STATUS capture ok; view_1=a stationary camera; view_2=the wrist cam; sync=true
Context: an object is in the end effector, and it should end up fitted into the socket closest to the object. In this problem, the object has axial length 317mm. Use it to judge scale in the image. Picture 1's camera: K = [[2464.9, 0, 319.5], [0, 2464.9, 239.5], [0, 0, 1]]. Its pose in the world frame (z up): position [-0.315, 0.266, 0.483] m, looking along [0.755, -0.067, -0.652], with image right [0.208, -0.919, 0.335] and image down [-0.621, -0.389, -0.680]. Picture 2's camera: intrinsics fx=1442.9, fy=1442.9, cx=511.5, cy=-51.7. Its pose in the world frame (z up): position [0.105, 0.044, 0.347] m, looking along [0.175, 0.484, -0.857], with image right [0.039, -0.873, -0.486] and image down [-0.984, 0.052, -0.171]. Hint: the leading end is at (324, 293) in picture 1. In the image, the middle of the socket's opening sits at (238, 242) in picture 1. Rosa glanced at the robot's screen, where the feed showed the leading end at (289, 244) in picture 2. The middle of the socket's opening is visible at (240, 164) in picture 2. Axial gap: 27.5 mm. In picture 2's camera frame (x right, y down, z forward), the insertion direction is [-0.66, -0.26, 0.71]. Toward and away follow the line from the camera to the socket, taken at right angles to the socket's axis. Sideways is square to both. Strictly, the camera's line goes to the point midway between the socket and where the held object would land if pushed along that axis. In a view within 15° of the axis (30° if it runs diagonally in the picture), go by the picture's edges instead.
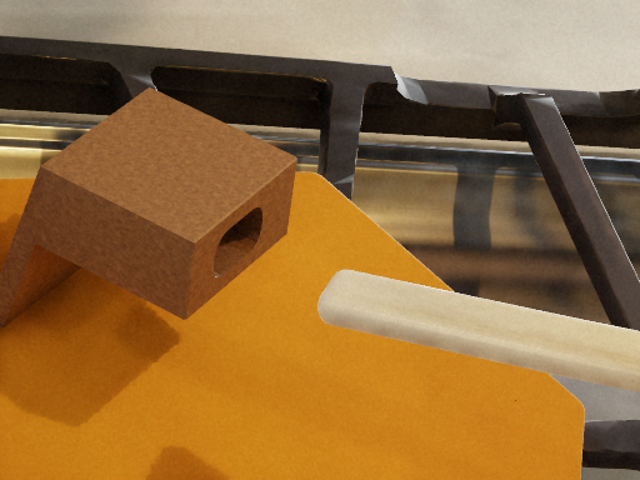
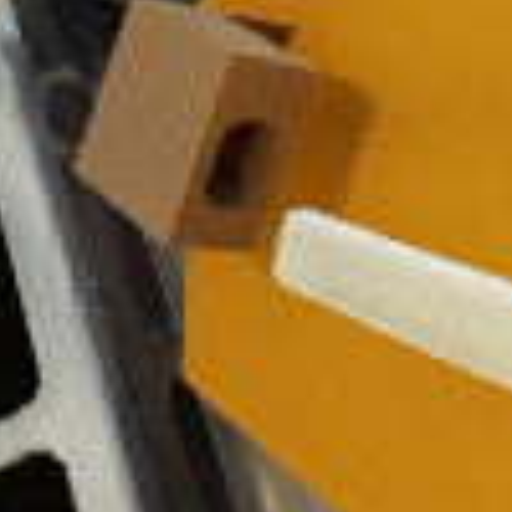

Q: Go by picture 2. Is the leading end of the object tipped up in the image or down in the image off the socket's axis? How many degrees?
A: down, 8°

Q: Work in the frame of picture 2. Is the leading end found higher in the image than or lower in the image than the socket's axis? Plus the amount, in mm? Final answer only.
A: lower, 7.1 mm

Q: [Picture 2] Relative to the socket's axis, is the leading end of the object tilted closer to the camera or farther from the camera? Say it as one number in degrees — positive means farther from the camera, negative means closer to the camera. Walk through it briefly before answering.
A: Leading end at (289, 244)
50 mm back along its center line: (438, 302)
If it were straight, that would be at (448, 362)
The difference has a component of 35.7 px closer to the camera
At about 3.78 px/mm, that's 35.7 / 3.78 = 9.4 mm
Its rear end leans asin(9.4 / 50) = 11° that way, so its leading end points farther from the camera
Answer: 11

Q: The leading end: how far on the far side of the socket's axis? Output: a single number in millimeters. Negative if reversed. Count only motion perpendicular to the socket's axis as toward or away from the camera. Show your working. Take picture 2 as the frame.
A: Picture 2: leading end at (289, 244), socket at (240, 164)
Picture 1: leading end at (324, 293), socket at (238, 242)
Let g be the gap along the axis, d the offset away from picture 2's camera, and s the offset downward in picture 2
s ≈ 7.1 mm
In picture 2 it looks 17.0 mm out along the axis: 0.64 g + 0.77 d - 0.01 s = 17.0
In picture 1 it looks 22.6 mm out along the axis: 0.92 g + 0.13 d - 0.37 s = 22.6
Solving: g = 27.5 mm, d = -0.7 mm
Answer: -0.7
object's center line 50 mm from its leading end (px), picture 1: (538, 342)
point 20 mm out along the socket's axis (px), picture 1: (310, 278)
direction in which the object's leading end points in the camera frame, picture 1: [-0.94, -0.21, 0.28]
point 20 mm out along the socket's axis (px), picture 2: (292, 200)
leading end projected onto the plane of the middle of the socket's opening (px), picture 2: (218, 191)
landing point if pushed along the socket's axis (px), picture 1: (224, 243)

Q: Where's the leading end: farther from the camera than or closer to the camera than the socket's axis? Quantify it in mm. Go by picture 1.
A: closer, 7.0 mm

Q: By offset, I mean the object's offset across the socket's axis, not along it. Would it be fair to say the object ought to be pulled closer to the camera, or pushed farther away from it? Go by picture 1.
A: pushed
